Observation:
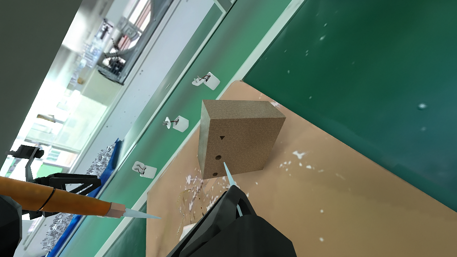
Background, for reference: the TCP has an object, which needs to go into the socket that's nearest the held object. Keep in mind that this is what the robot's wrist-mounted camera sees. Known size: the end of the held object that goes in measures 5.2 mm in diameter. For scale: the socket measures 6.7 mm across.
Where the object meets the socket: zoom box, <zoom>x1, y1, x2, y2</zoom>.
<zoom>160, 130, 260, 230</zoom>
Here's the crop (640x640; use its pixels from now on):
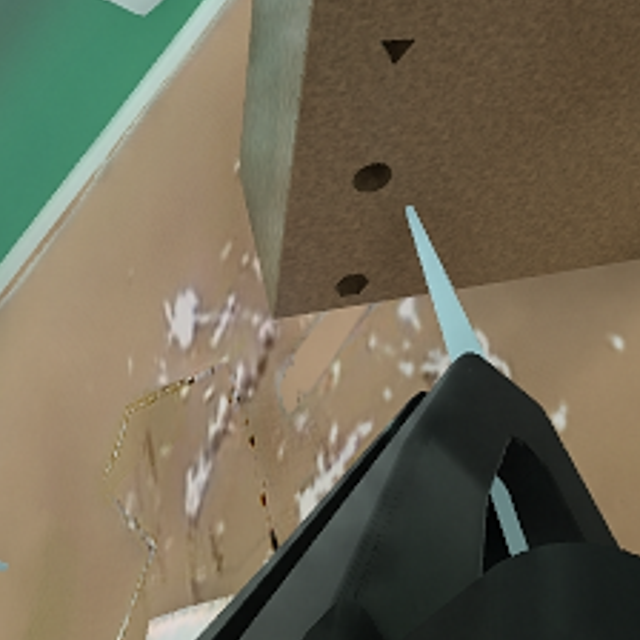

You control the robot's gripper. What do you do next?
Move the object 3.9 mm left and 7.1 mm toward the camera. Then slide it straight in.
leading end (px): (409, 208)
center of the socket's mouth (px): (372, 178)
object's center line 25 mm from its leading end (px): (459, 337)
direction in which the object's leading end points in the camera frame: [-0.31, -0.58, 0.75]
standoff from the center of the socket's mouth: 3.0 mm
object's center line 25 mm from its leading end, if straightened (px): (459, 336)
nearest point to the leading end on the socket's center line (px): (377, 191)
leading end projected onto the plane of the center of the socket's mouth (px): (404, 195)
